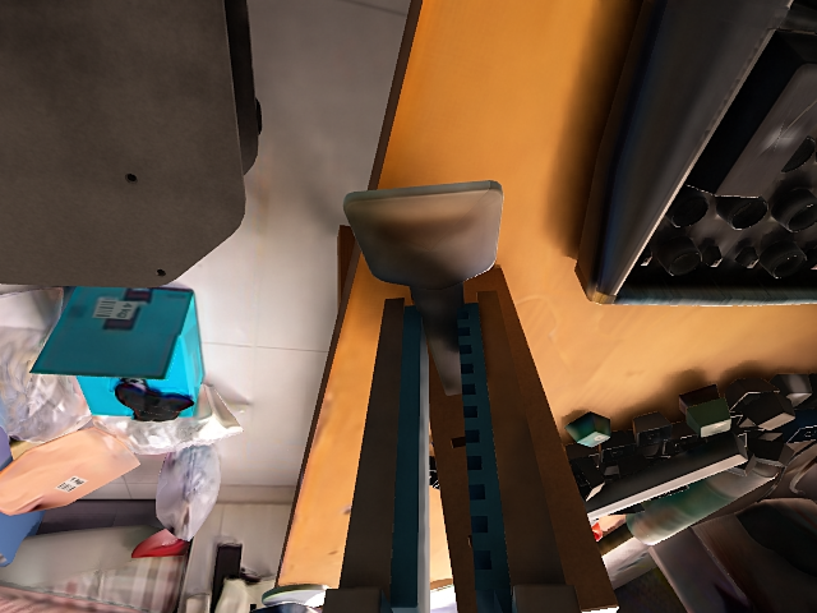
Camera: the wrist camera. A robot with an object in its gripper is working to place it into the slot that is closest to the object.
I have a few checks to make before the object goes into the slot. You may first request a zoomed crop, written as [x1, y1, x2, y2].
[390, 290, 570, 470]
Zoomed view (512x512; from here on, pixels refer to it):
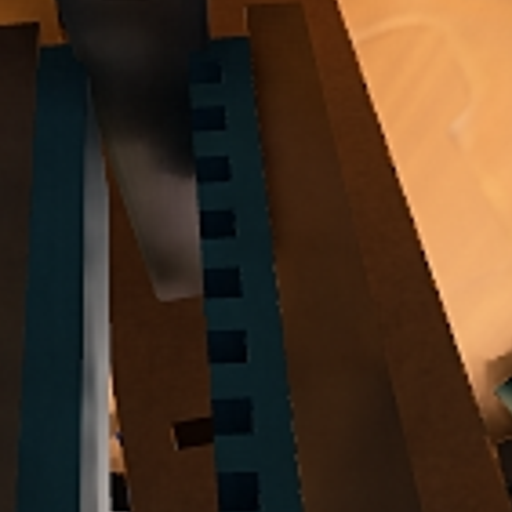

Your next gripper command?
Tilt the object's tail end 4° away from the viewer, pivoting on its leading end. Twist it 7° anticlockwise, as seen from its tail end. Shift the object 0.7 mm to the right and 1.0 mm toward the viewer. Then slide it straight in.
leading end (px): x=188, y=290
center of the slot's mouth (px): x=222, y=428
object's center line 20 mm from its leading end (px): x=166, y=158
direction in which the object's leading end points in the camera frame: [0.16, 0.61, 0.78]
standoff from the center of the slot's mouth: 22.7 mm
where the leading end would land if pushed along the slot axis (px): x=212, y=419
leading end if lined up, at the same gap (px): x=199, y=299
